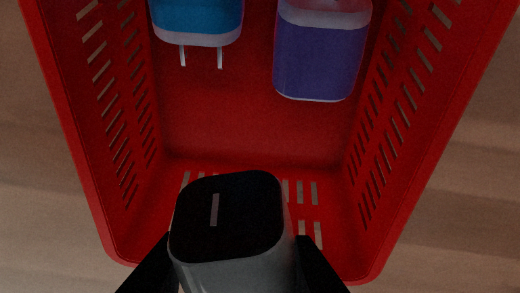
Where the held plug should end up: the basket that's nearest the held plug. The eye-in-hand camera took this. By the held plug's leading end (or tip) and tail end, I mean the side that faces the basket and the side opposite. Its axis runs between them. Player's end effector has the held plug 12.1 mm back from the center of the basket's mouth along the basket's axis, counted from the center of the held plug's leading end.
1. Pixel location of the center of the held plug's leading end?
[240, 210]
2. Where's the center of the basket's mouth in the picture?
[249, 159]
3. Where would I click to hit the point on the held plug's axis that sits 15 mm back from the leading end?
[239, 251]
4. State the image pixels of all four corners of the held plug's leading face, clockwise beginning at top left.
[189, 175], [268, 163], [285, 241], [217, 249]
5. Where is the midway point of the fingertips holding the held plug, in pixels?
[238, 247]
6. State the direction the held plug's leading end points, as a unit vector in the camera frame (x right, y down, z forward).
[-0.01, -0.60, 0.80]
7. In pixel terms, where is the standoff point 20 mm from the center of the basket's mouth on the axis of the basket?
[244, 213]
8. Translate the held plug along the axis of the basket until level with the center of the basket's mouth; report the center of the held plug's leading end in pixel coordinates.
[244, 179]
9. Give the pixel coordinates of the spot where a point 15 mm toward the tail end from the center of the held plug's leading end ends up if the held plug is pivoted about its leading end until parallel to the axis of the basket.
[235, 255]
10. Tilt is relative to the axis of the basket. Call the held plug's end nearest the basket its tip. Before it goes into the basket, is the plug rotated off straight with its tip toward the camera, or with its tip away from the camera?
It's rotated with its tip away from the camera.
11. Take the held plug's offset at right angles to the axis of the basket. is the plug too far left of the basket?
yes
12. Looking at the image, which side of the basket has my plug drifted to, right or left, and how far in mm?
Left, 1.0 mm
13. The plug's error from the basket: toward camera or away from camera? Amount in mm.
Away from camera, 9.4 mm.
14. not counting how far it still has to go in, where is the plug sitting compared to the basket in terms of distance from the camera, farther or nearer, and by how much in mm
farther, 9.4 mm
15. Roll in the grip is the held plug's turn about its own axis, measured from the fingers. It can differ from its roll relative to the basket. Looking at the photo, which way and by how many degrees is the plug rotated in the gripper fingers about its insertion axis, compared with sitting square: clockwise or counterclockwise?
counterclockwise, 13°
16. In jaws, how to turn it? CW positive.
+13°
